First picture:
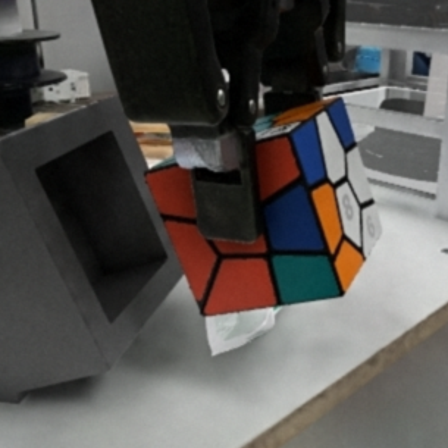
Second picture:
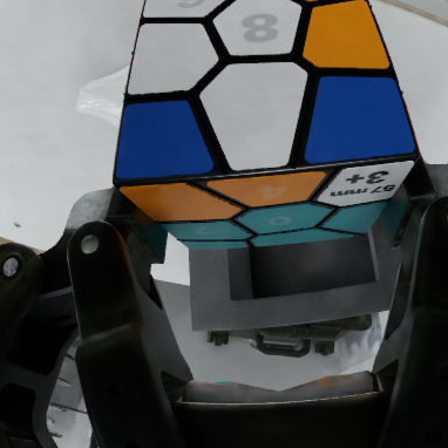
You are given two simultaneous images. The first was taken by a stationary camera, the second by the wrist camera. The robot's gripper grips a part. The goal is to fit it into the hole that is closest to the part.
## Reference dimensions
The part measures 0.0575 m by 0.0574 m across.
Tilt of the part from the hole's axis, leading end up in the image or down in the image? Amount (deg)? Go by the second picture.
down, 1 deg
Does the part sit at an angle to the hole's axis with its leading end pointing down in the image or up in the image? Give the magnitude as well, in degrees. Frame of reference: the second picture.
down, 1 deg
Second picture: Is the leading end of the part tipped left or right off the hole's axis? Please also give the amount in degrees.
left, 10 deg
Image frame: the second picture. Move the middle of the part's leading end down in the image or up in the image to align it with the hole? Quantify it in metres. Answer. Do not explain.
down, 0.0106 m
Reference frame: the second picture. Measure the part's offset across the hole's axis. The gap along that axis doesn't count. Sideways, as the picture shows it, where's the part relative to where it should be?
Too far left
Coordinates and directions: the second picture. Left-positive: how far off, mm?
1.0 mm
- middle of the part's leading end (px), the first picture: [208, 219]
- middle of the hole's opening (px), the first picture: [111, 220]
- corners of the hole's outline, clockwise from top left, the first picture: [33, 169], [111, 129], [168, 258], [110, 325]
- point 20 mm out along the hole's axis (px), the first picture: [154, 207]
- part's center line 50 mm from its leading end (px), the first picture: [324, 193]
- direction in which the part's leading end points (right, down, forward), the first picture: [-0.89, 0.17, 0.42]
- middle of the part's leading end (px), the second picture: [270, 163]
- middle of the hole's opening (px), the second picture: [294, 221]
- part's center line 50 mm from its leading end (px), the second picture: [258, 71]
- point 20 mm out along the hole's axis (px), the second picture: [285, 208]
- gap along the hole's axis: 0.0394 m
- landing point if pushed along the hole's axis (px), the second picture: [291, 198]
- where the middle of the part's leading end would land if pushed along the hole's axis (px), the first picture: [122, 243]
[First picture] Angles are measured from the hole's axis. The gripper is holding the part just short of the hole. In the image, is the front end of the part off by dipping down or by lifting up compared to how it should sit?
up
